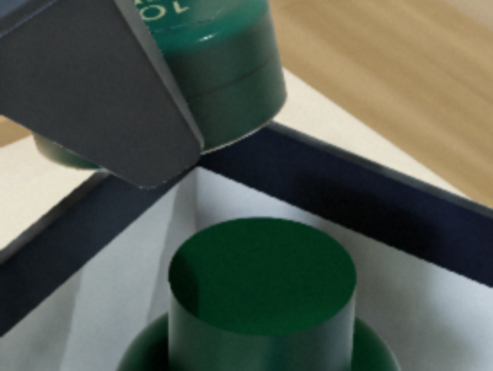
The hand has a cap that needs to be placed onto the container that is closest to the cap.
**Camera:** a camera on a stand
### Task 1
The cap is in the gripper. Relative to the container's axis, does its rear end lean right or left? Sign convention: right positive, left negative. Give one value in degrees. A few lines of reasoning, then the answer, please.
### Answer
Bottom at (163, 122)
10 mm back along its center line: (149, 62)
If it were straight, that would be at (163, 69)
The difference has a component of 14.5 px left
At about 6.61 px/mm, that's 14.5 / 6.61 = 2.2 mm
Its rear end leans asin(2.2 / 10) = 13° that way, so its bottom points right
Answer: -13
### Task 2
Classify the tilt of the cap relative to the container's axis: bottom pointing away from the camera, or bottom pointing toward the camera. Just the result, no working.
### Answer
toward
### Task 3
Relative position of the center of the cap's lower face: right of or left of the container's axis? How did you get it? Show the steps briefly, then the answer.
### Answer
Bottom at (163, 122), container at (262, 274)
Gap along the axis ≈ 30.5 mm
Pushed straight on, it lands at (164, 272)
Its miss has a component of 98.3 px left
Scale that way ≈ 6.12 px/mm
Offset = 98.3 / 6.12 = 16.1 mm
Answer: left
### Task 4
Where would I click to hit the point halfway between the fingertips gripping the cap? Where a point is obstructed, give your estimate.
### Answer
(189, 121)
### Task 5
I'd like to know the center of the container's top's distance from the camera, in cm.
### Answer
36.2 cm
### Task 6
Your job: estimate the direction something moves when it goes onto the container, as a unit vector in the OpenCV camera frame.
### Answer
[-0.11, 0.79, 0.61]
